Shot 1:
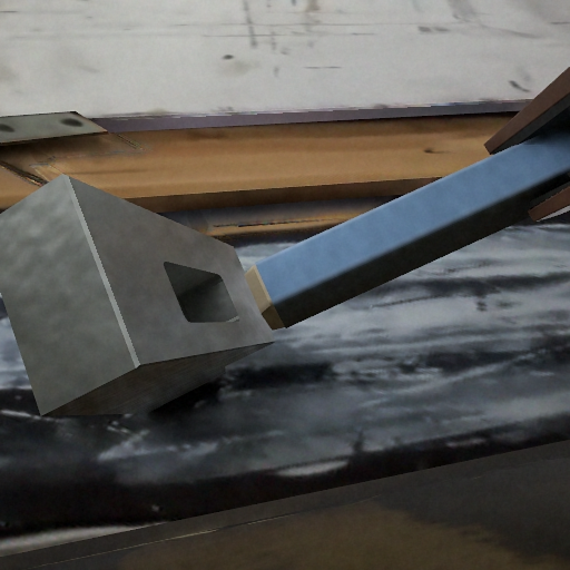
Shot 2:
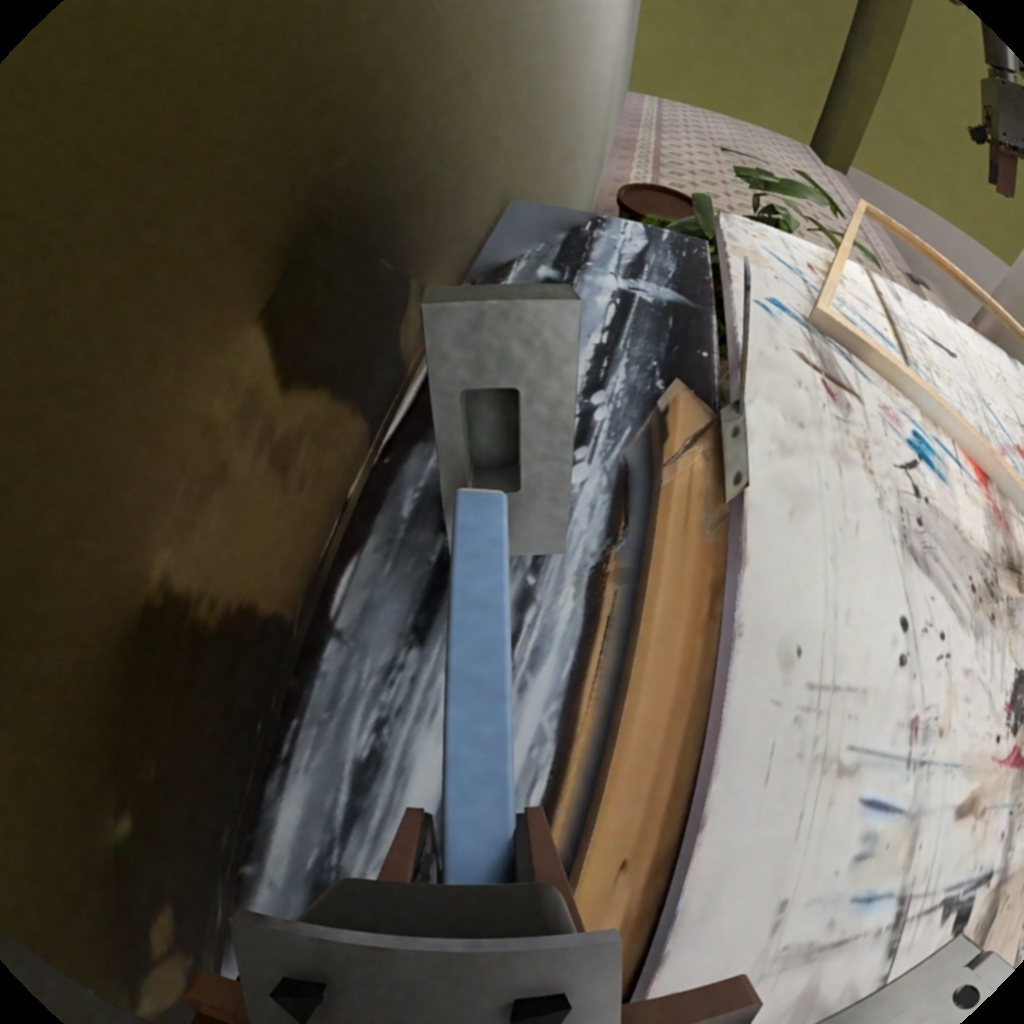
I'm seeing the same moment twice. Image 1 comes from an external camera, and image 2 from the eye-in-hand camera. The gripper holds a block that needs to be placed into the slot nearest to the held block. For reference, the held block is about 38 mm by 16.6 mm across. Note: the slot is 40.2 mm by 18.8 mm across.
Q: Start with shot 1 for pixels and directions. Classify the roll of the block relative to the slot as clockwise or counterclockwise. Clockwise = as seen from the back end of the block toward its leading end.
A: Clockwise
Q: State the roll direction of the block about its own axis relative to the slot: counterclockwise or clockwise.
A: Clockwise
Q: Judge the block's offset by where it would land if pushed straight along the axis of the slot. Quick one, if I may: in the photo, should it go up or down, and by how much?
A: Up, 10.9 mm
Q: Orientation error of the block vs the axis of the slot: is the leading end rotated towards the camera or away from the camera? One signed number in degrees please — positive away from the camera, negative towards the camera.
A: -13
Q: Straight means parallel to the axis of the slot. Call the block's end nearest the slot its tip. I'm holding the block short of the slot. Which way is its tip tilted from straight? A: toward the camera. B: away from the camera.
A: A
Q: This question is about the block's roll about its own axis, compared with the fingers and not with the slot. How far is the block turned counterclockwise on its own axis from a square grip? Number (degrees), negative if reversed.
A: -6
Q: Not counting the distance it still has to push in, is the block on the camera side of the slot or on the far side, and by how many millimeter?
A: On the far side, 22.3 mm.
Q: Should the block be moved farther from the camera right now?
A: No
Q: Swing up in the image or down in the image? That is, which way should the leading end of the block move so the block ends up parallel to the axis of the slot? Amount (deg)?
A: 3° down
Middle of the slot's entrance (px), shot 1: (206, 295)
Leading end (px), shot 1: (259, 304)
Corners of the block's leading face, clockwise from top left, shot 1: (242, 271), (258, 297), (273, 332), (260, 312)
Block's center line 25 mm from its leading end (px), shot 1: (321, 275)
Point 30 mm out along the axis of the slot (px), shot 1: (289, 251)
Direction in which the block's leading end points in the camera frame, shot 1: [-0.91, 0.41, -0.03]
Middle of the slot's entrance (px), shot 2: (492, 444)
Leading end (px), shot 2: (477, 515)
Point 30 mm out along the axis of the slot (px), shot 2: (491, 499)
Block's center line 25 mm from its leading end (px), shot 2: (475, 578)
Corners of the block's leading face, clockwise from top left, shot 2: (457, 484), (504, 487), (494, 542), (453, 540)
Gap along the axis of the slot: 7.5 mm
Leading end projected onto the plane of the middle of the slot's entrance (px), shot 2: (478, 502)
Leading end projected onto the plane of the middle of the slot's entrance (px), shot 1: (241, 313)
